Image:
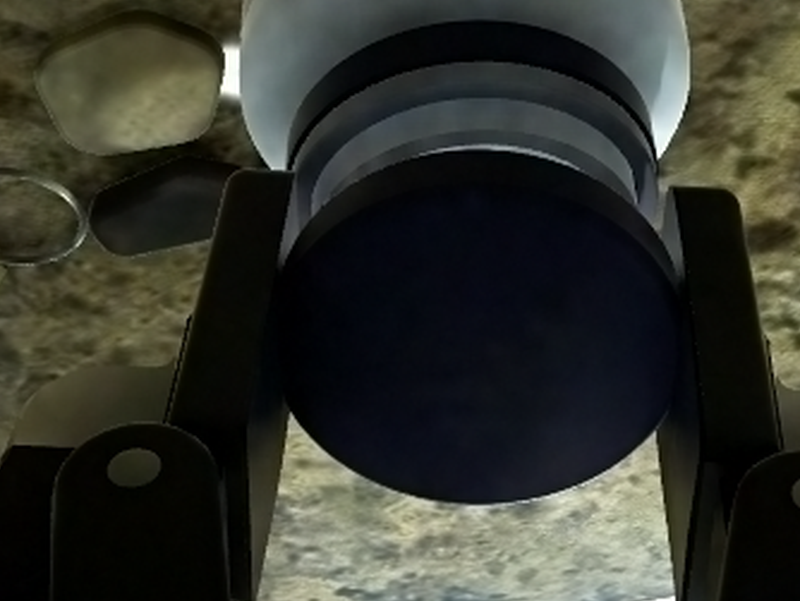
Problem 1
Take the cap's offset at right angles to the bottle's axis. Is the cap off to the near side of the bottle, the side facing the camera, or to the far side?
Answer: near
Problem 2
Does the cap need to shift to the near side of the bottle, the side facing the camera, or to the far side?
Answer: far
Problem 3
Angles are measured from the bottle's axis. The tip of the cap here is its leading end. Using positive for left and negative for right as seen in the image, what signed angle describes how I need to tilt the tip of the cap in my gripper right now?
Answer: 3°
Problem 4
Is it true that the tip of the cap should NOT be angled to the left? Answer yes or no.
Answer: no
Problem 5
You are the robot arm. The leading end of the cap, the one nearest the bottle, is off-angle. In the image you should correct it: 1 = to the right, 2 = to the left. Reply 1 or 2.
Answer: 2
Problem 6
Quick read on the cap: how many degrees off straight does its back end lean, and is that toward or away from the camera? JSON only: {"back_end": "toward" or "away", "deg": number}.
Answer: {"back_end": "toward", "deg": 13}
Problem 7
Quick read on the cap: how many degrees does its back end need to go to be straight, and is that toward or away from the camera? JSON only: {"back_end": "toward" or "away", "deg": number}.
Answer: {"back_end": "away", "deg": 13}
